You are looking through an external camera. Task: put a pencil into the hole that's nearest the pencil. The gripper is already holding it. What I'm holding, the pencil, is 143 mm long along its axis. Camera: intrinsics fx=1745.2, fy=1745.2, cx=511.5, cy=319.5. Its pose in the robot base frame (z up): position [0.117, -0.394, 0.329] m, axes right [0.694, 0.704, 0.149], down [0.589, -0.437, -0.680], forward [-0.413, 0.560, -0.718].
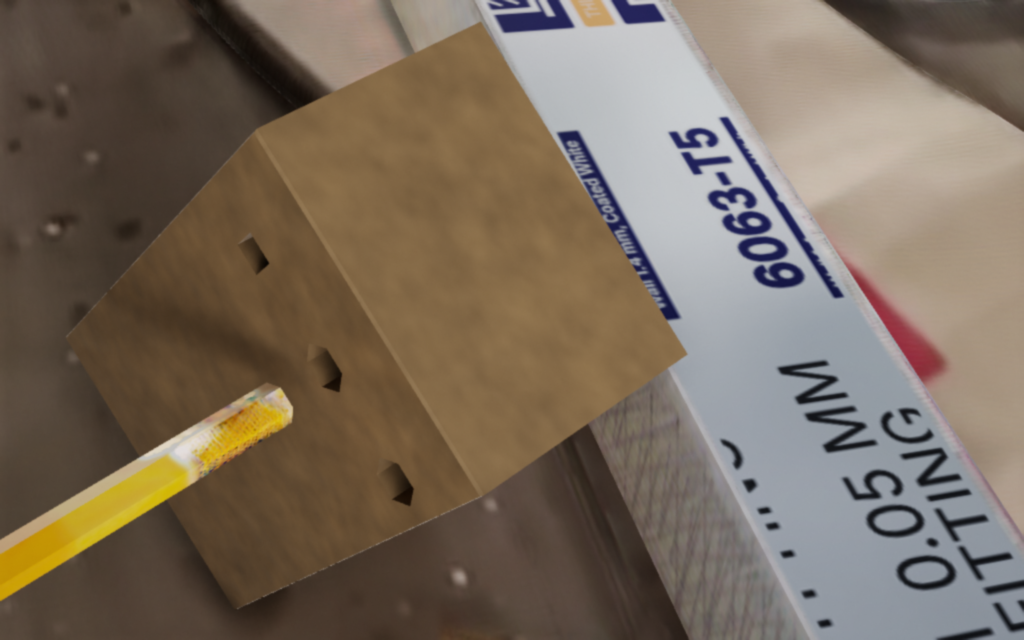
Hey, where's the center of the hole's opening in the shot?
[324, 367]
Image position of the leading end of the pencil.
[279, 402]
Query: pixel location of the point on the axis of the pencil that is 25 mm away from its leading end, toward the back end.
[160, 473]
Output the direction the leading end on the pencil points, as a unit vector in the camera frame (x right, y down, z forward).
[0.71, -0.44, 0.55]
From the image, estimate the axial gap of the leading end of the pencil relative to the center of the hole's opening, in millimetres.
8.7 mm
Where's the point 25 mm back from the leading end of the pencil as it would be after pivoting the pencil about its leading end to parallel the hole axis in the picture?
[161, 473]
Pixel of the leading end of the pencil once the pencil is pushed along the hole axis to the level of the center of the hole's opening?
[318, 379]
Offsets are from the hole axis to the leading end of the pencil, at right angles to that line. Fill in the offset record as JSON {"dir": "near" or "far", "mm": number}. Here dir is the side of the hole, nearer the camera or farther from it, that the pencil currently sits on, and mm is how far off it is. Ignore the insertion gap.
{"dir": "far", "mm": 4.2}
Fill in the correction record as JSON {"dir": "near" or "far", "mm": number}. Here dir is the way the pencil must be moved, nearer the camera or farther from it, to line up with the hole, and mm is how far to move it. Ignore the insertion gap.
{"dir": "near", "mm": 4.2}
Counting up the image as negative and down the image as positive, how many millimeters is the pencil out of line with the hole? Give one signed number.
+1.2 mm
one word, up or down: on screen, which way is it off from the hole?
down
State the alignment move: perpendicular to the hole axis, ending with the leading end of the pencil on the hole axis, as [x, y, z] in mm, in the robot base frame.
[1.2, 0.0, 4.2]
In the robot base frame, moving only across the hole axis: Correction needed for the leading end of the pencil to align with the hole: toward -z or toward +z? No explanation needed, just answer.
+z
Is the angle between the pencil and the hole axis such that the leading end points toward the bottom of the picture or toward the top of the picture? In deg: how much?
0 degrees
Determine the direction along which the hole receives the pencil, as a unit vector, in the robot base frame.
[0.00, 1.00, 0.00]
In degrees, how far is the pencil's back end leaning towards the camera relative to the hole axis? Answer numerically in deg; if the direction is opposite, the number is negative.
-1
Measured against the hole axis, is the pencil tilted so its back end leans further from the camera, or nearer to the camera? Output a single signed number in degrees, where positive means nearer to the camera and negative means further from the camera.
-1
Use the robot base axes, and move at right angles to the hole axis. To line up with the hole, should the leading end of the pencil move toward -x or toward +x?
+x
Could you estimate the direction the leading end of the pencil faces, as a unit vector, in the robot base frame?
[0.00, 1.00, 0.01]
